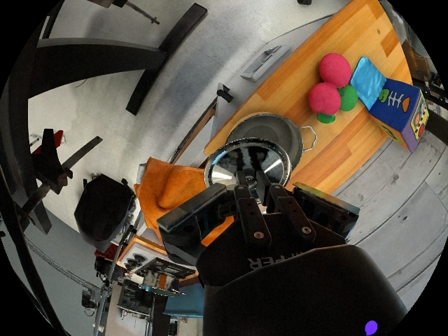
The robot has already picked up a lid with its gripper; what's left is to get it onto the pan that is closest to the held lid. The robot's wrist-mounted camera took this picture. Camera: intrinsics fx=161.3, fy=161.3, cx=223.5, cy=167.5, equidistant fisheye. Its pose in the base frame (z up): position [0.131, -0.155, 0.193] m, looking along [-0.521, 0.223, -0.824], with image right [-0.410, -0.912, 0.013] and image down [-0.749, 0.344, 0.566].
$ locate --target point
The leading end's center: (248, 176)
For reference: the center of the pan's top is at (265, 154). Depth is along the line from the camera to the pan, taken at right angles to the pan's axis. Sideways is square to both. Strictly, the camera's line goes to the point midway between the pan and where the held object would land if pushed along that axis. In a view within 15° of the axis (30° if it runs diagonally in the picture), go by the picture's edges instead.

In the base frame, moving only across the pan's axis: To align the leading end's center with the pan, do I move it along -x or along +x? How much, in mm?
+x, 5.8 mm
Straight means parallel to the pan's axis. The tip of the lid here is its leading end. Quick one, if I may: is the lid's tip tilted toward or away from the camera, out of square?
Toward
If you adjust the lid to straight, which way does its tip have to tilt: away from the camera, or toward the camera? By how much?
Away from the camera, 3.1 degrees
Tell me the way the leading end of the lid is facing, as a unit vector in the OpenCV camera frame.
[-0.01, -0.61, 0.79]
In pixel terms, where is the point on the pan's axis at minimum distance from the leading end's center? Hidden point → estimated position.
(270, 164)
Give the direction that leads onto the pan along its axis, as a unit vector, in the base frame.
[0.00, 0.00, -1.00]
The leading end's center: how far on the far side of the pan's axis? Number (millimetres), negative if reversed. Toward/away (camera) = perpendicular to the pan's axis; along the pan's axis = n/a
6.9
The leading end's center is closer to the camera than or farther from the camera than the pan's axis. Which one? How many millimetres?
Farther, 6.9 mm
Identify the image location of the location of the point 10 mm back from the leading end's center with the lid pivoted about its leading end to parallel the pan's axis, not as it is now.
(249, 182)
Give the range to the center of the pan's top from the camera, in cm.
19.3 cm
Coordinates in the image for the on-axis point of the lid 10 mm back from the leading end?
(249, 182)
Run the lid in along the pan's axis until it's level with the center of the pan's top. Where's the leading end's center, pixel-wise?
(246, 165)
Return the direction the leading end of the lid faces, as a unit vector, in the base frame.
[0.05, -0.02, -1.00]
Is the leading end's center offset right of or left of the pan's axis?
Left
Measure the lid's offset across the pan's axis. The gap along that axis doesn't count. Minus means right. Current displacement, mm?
26.7 mm
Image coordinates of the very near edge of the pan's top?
(253, 115)
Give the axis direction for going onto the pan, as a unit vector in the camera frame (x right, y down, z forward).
[-0.01, -0.57, 0.82]
